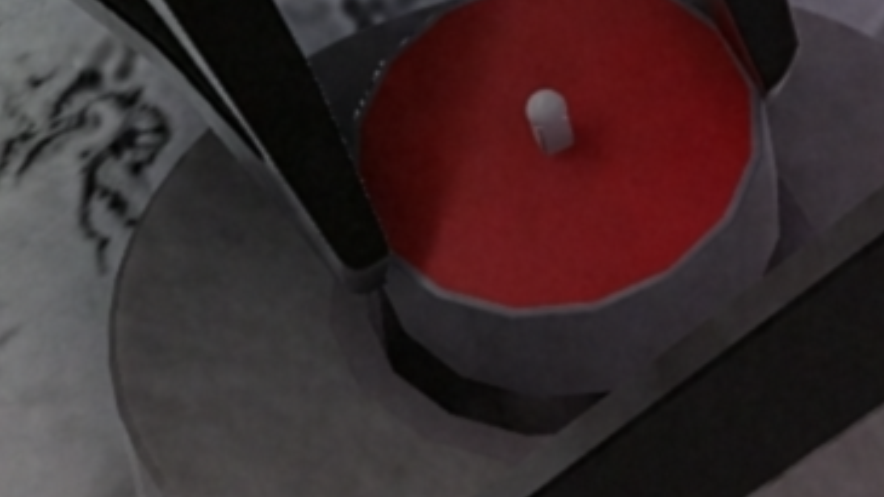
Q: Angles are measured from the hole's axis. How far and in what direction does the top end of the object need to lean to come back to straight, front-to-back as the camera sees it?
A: 12° away from the camera
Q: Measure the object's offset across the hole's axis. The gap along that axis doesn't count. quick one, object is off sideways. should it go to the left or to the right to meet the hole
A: to the left
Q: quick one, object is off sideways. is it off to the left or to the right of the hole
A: to the right
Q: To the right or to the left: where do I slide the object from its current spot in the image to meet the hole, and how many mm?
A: To the left, 0.6 mm
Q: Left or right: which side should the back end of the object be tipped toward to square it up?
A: Right
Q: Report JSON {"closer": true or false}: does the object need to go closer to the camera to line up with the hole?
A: {"closer": true}
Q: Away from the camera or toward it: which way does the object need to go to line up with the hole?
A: toward
